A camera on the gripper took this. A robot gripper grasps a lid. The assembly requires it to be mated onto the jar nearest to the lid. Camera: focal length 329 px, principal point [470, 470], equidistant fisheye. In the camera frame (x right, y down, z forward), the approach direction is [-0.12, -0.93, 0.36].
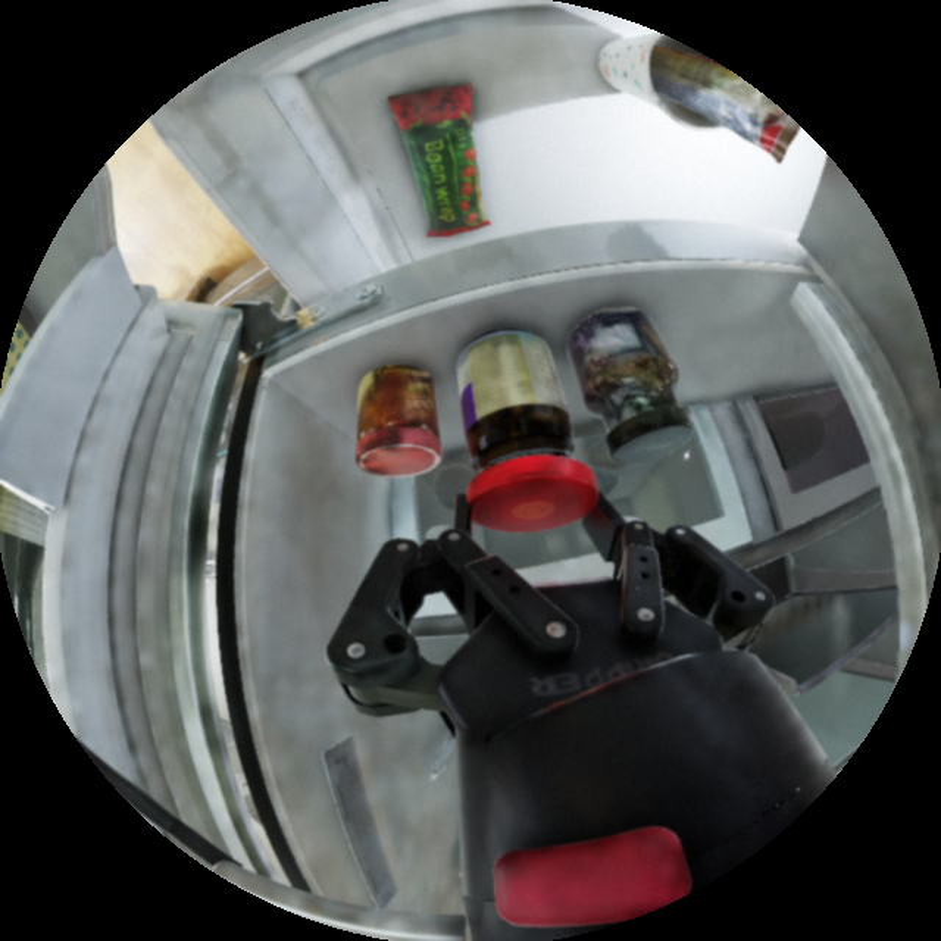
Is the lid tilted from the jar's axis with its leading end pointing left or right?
right

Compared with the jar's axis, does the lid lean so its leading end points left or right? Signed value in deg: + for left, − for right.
-3.7

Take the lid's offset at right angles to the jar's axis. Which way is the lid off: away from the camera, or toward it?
toward

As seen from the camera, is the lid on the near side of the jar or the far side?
near

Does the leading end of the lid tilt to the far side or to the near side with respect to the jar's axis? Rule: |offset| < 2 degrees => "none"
far side
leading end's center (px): [531, 490]
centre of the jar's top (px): [525, 468]
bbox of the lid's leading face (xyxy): [466, 454, 595, 515]
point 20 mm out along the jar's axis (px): [531, 500]
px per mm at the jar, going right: 1.6
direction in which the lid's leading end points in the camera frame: [-0.01, -0.86, 0.51]
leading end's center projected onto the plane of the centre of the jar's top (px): [523, 448]
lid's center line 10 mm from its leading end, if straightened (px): [535, 509]
